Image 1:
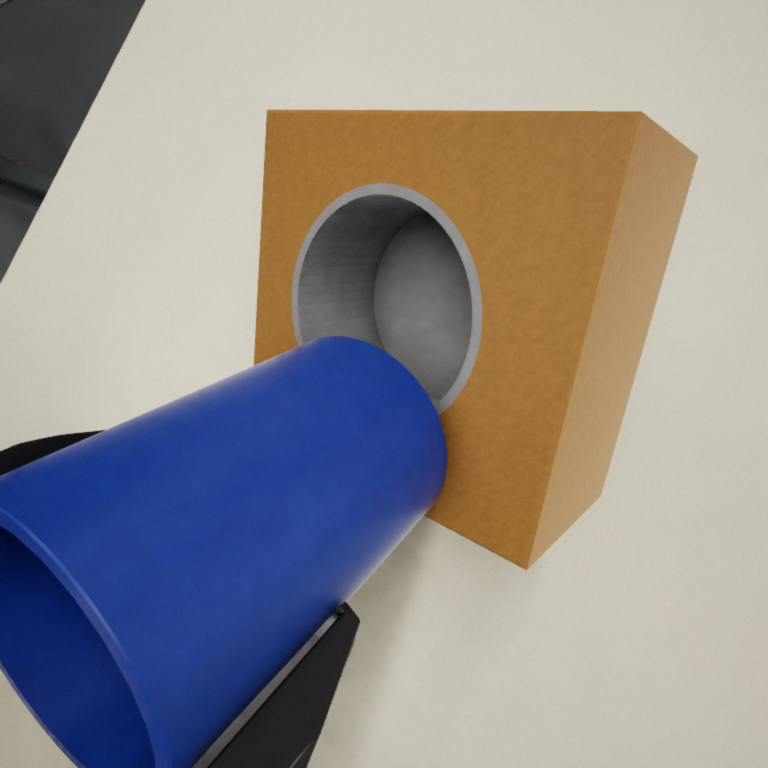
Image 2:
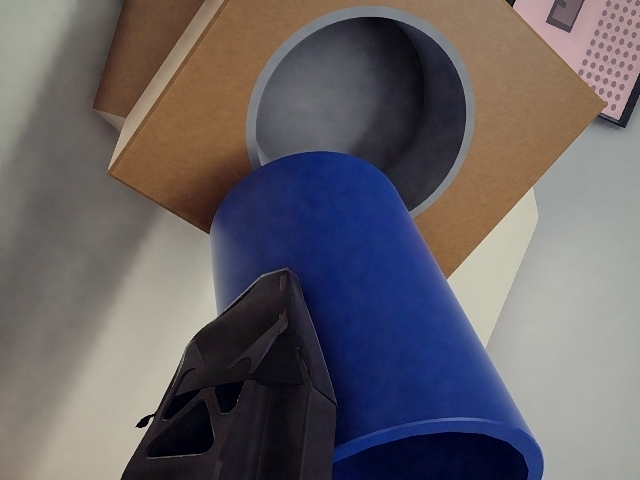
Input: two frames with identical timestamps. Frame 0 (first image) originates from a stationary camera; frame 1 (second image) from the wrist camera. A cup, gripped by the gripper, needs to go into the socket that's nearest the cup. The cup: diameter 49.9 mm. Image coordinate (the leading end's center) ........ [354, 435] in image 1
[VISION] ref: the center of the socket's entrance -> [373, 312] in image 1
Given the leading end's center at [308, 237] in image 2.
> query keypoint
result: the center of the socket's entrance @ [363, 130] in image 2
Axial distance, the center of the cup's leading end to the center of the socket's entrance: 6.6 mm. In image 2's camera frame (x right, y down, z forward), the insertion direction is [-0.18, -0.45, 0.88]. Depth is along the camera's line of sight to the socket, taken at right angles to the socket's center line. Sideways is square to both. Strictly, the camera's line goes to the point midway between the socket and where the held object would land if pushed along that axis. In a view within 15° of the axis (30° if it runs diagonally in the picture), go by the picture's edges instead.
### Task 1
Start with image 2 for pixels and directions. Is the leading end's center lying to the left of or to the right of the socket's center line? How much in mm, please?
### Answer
25 mm left

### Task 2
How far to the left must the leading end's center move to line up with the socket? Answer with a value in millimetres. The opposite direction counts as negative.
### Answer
-25
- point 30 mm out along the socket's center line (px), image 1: [275, 323]
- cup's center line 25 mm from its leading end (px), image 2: [330, 305]
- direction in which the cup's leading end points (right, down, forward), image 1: [0.52, -0.33, 0.79]

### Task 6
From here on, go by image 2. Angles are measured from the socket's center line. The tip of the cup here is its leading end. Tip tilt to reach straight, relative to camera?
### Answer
11° away from the camera.

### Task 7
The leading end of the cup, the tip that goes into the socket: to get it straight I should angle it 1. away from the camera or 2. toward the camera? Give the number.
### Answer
1
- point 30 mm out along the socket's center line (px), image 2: [399, 173]
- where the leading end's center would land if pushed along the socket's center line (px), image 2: [304, 226]
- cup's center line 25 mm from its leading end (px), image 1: [285, 484]

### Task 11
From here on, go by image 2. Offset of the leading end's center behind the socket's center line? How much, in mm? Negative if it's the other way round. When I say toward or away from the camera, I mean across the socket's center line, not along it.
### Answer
15

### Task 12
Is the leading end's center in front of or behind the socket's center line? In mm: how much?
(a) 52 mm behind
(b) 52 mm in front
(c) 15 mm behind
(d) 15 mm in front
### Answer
c
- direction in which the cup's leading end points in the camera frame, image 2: [-0.21, -0.61, 0.76]
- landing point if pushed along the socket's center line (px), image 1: [371, 429]

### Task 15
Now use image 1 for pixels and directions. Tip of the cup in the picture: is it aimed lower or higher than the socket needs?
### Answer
higher

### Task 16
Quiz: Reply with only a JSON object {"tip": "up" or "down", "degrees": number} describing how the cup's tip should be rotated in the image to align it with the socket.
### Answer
{"tip": "down", "degrees": 11}
